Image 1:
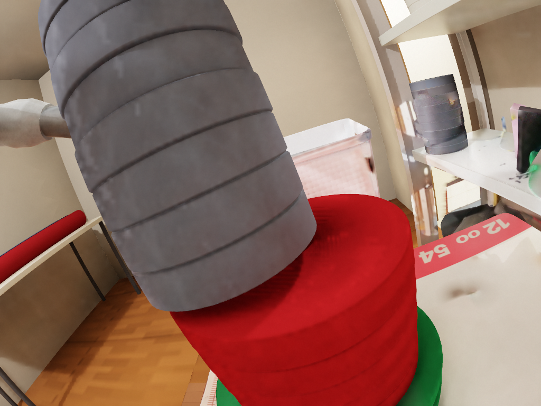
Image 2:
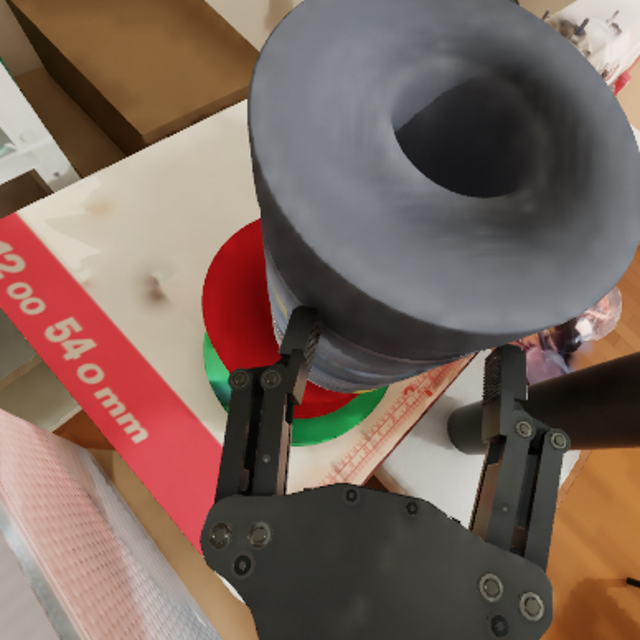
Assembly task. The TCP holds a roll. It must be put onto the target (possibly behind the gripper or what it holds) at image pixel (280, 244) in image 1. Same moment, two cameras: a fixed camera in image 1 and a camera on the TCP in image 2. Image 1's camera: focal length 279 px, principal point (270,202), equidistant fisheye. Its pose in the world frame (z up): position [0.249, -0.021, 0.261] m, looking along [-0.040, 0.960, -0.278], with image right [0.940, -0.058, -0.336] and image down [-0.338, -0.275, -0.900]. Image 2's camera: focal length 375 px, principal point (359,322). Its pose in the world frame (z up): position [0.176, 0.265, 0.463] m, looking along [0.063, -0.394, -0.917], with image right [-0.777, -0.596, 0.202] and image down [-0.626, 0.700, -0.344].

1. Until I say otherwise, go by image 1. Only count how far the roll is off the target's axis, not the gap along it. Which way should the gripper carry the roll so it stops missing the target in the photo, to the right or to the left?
It should carry it to the right.
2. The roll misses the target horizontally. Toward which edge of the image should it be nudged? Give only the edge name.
right
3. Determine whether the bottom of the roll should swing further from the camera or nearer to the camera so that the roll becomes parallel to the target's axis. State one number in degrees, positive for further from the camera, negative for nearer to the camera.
4
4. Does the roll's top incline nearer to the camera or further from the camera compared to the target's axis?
further
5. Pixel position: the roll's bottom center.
(229,255)
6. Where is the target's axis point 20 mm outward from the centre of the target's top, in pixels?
(271,219)
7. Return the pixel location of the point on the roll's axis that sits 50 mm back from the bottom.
(197,187)
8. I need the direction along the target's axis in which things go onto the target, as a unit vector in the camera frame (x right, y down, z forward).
[0.34, 0.90, 0.28]
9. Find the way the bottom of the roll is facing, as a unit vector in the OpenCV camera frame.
[0.38, 0.90, 0.21]
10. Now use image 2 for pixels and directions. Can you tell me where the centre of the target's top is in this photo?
(313,296)
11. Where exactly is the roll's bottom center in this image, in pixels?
(350,315)
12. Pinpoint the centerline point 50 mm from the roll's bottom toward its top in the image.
(363,294)
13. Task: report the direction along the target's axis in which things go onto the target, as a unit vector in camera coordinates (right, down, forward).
[-0.20, 0.34, 0.92]
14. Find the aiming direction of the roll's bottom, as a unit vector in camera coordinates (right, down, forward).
[-0.20, 0.27, 0.94]
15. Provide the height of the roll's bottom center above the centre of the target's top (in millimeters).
6.9 mm
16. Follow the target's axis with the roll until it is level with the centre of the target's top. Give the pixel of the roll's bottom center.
(349,318)
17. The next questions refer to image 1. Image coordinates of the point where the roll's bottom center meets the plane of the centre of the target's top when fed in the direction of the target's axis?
(233,264)
